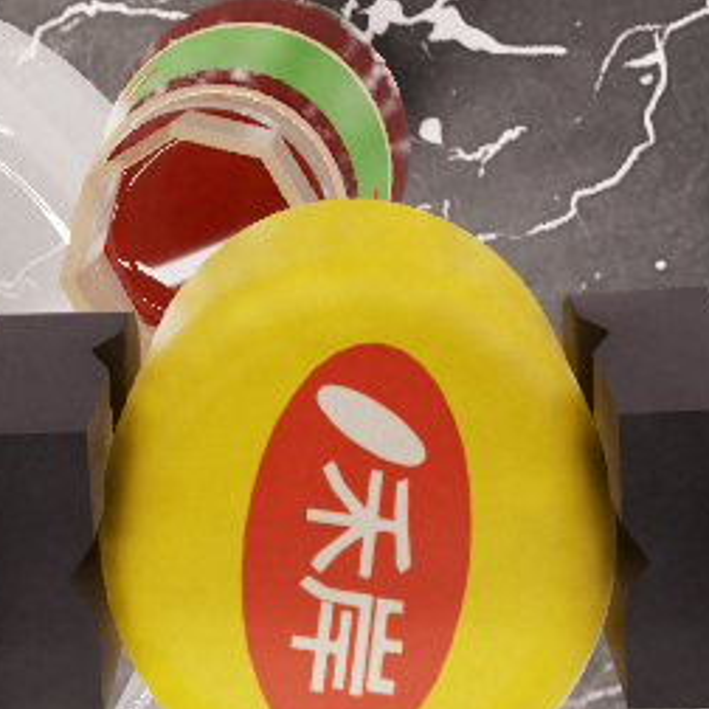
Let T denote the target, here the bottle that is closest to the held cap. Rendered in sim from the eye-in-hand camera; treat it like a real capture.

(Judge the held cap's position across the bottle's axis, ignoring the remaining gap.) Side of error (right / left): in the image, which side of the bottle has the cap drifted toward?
Right
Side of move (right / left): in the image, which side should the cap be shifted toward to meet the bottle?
Left
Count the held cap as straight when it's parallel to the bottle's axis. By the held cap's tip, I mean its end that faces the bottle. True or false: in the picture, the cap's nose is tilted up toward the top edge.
True
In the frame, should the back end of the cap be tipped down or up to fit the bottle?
up
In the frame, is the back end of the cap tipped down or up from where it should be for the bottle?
down
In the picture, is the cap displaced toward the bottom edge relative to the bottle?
Yes
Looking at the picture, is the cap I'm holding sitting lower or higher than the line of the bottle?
lower
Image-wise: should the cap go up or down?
Up
